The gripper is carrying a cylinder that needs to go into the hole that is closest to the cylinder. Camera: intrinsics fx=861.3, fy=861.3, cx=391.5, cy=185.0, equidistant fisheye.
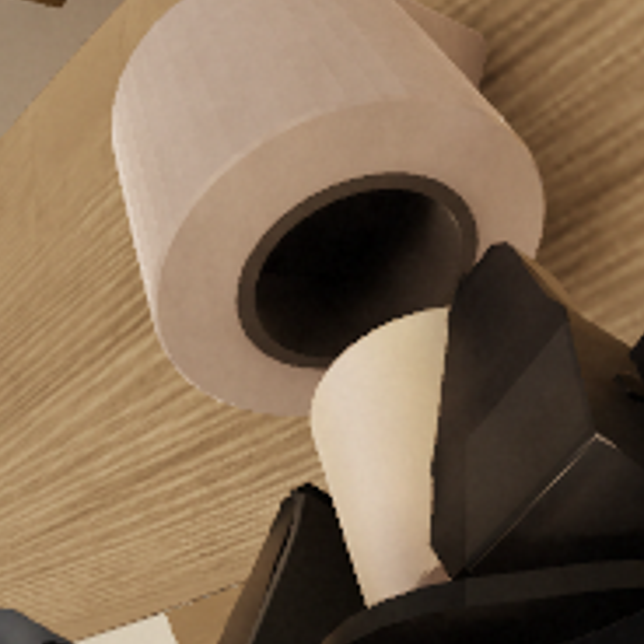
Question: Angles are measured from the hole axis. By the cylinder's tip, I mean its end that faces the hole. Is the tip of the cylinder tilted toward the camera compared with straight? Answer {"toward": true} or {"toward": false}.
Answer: {"toward": false}
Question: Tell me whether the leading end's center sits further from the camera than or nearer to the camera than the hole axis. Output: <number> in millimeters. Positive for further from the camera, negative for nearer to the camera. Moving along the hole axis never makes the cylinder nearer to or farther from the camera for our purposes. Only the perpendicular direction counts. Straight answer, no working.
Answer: 2
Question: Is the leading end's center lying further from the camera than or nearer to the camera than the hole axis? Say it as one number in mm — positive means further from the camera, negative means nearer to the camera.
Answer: 2
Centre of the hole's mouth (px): (361, 279)
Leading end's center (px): (425, 395)
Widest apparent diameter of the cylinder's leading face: 235 px
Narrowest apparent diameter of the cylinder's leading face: 152 px
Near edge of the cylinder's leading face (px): (385, 321)
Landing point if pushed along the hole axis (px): (367, 289)
